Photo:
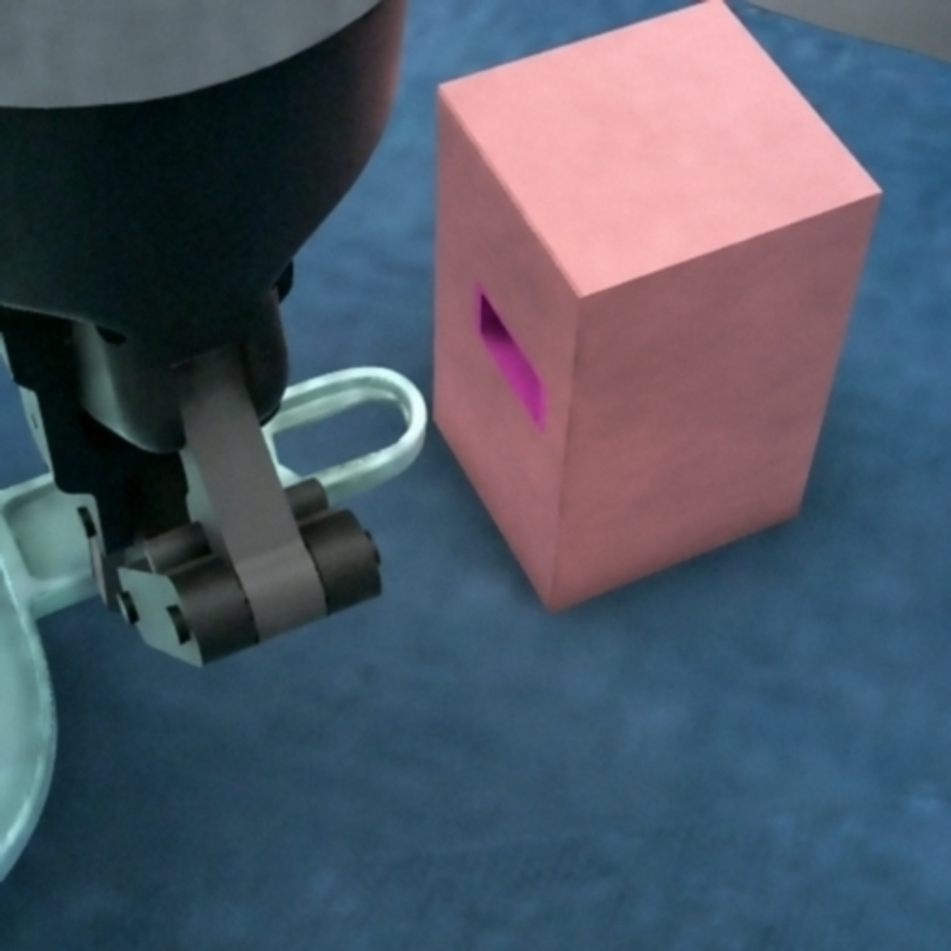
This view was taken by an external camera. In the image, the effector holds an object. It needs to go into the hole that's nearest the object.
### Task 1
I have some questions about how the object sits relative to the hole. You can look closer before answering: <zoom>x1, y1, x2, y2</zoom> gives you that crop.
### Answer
<zoom>260, 190, 670, 600</zoom>
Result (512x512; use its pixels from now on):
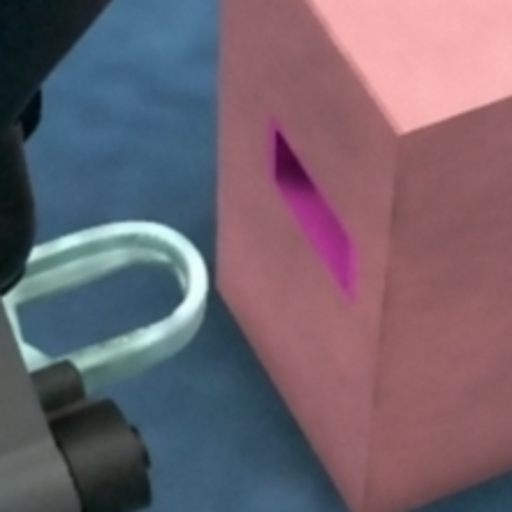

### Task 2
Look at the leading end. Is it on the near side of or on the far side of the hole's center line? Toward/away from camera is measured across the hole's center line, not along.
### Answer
near side

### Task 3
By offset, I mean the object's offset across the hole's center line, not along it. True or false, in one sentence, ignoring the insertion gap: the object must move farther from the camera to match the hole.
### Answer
True, it must move farther from the camera.

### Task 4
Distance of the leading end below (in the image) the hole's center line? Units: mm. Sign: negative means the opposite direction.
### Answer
2.6

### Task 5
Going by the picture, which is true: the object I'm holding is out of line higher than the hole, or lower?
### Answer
lower

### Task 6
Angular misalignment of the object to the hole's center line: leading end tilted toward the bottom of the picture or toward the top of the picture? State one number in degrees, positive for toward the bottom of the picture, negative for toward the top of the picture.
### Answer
-1

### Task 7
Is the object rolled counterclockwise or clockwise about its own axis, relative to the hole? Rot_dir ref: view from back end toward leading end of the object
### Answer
clockwise
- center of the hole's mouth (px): (311, 209)
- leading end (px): (200, 267)
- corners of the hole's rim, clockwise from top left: (276, 126), (351, 241), (346, 293), (274, 179)
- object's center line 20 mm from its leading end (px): (76, 315)
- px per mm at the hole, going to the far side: 2.1
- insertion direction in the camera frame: [0.90, -0.34, 0.28]
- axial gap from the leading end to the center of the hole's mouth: 21.0 mm
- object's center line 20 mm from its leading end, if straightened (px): (76, 312)
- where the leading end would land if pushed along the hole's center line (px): (328, 222)
